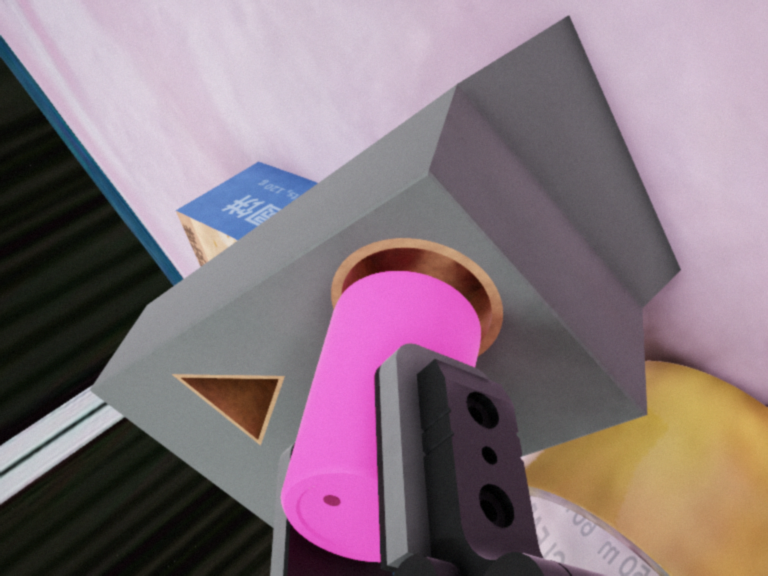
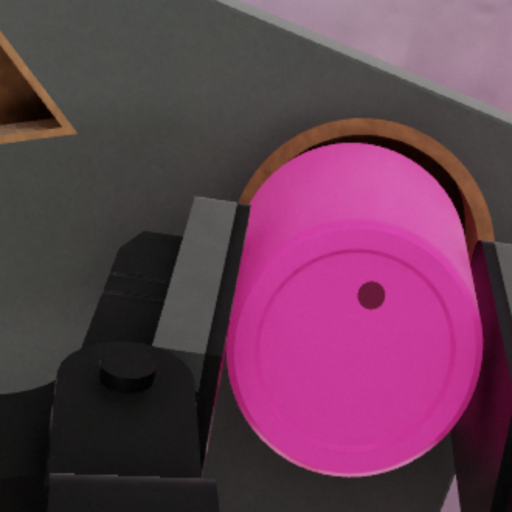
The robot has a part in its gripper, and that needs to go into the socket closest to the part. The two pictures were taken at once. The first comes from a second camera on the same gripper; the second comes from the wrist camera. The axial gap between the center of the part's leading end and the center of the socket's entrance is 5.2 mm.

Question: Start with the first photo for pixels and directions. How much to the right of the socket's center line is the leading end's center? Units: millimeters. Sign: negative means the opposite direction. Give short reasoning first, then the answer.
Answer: Leading end at (406, 328), socket at (415, 308)
Gap along the axis ≈ 5.2 mm
Pushed straight in, it lands at (410, 312)
Its miss has a component of 3.0 px left
Scale that way ≈ 4.6 px/mm
Offset = 3.0 / 4.6 = 0.7 mm
=> -0.7
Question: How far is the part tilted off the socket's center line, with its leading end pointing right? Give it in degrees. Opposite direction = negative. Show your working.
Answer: Leading end at (406, 328)
30 mm back along its center line: (380, 439)
If it were straight, that would be at (374, 439)
The difference has a component of 6.0 px right
At about 5.44 px/mm, that's 6.0 / 5.44 = 1.1 mm
Its rear end leans asin(1.1 / 30) = 2° that way, so its leading end points left
=> -2
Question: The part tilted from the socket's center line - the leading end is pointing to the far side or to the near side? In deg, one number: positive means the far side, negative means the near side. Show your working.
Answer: If it were straight, the part would be seen about 45° from end-on
It's seen about 44° from end-on
Its rear end leans 45 - 44 = 1° to the near side, so its leading end points to the far side
=> 1
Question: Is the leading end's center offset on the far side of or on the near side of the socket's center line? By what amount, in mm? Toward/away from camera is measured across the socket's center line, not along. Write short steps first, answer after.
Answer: Leading end at (406, 328), socket at (415, 308)
Gap along the axis ≈ 5.2 mm
Pushed straight in, it lands at (410, 312)
Its miss has a component of 5.2 px to the far side
Scale that way ≈ 3.32 px/mm
Offset = 5.2 / 3.32 = 1.6 mm
=> 1.6 mm to the far side
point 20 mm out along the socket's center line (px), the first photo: (396, 375)
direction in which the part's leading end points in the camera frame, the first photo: [0.18, -0.64, 0.75]
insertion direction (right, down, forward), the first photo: [0.22, -0.64, 0.73]
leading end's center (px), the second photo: (350, 256)
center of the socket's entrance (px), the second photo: (362, 250)
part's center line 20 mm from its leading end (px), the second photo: (355, 291)
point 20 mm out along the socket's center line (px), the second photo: (364, 279)
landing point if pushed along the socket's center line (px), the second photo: (350, 249)
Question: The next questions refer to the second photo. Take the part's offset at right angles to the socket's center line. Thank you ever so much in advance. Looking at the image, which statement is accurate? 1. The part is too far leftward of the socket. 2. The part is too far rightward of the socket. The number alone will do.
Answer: 1
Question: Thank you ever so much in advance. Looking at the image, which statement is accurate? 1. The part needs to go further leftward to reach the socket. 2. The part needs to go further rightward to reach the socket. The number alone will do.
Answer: 2
